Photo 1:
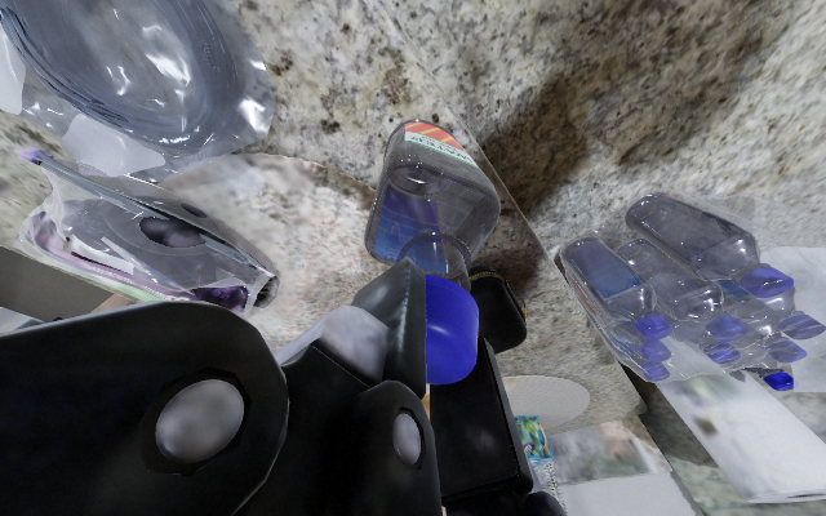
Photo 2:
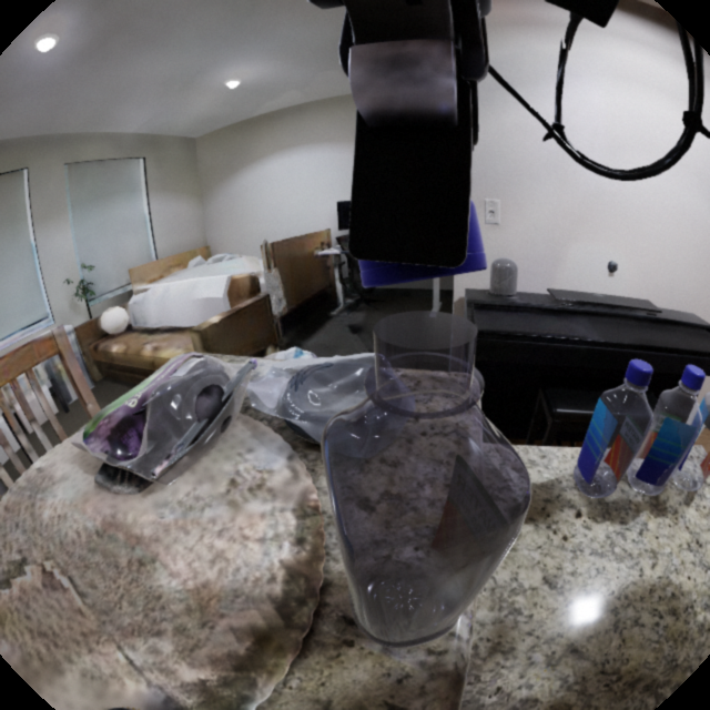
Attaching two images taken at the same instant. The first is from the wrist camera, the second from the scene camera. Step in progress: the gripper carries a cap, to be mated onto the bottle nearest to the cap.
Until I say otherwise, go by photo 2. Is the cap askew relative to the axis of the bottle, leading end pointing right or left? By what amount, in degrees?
9° right
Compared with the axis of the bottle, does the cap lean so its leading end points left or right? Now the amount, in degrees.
9° right
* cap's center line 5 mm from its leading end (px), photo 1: (427, 321)
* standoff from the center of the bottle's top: 11 mm
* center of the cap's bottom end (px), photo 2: (425, 277)
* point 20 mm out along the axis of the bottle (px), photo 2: (425, 244)
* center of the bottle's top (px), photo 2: (425, 327)
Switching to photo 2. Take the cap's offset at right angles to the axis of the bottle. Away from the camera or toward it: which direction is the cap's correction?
Toward the camera.
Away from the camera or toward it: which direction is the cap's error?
Away from the camera.
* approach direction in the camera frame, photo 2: [0.07, 0.90, 0.43]
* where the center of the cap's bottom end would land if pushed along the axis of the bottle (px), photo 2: (425, 321)
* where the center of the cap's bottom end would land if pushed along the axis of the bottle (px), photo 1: (428, 284)
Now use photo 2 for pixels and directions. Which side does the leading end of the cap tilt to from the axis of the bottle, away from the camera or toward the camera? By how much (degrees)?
11° toward
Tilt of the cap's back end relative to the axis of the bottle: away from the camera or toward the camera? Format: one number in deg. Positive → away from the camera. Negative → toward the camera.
11
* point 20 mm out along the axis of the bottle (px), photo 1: (442, 337)
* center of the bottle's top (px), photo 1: (436, 290)
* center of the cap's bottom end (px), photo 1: (430, 309)
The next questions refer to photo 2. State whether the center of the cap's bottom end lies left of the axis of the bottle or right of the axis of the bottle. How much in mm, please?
0 mm
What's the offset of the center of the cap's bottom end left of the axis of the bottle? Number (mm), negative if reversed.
0
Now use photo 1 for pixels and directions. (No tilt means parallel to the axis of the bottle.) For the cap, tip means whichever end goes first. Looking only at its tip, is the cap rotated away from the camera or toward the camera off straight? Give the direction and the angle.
Away from the camera, 2°
